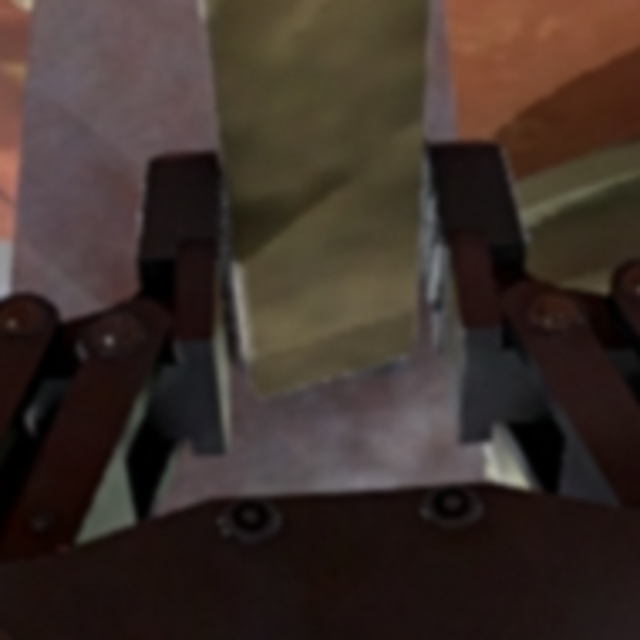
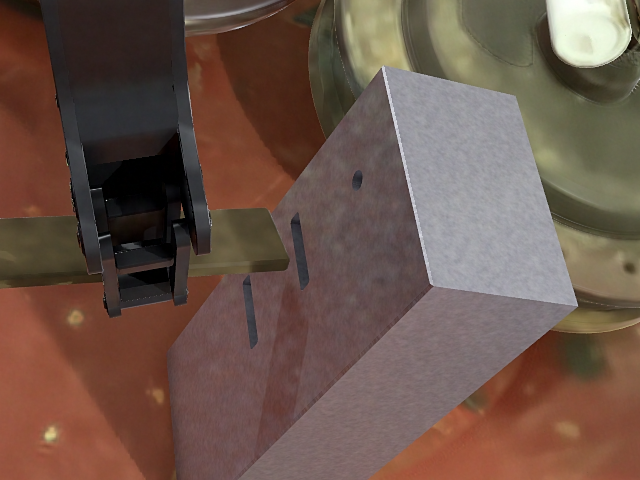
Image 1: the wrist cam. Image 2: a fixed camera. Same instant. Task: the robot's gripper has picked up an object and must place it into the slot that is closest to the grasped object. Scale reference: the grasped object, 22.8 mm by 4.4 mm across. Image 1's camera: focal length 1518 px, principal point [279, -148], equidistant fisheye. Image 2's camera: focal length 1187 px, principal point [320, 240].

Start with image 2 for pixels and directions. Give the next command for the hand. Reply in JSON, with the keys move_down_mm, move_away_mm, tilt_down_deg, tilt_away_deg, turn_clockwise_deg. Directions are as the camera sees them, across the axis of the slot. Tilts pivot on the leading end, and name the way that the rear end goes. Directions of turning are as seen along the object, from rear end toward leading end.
{"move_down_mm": 2.6, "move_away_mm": 3.4, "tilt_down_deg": -11, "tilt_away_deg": -4, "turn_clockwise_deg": 15}

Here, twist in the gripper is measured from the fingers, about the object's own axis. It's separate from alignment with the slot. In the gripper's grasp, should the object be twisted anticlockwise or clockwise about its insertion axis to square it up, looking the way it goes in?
Clockwise

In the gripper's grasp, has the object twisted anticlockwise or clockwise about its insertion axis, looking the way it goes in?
Anticlockwise
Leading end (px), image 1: [331, 366]
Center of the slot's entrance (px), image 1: [323, 358]
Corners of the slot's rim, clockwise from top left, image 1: [238, 339], [406, 339], [409, 375], [239, 376]
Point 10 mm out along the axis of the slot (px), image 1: [330, 333]
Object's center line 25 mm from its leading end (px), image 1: [328, 269]
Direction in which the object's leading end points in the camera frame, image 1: [0.04, 0.75, 0.66]
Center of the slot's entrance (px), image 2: [299, 250]
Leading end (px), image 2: [278, 238]
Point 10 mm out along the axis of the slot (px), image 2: [267, 246]
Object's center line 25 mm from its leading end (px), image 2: [191, 242]
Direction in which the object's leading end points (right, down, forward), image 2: [0.93, -0.05, 0.37]
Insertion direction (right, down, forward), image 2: [0.88, 0.13, 0.45]
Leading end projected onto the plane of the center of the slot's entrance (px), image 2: [306, 242]
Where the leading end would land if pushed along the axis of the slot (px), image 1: [325, 386]
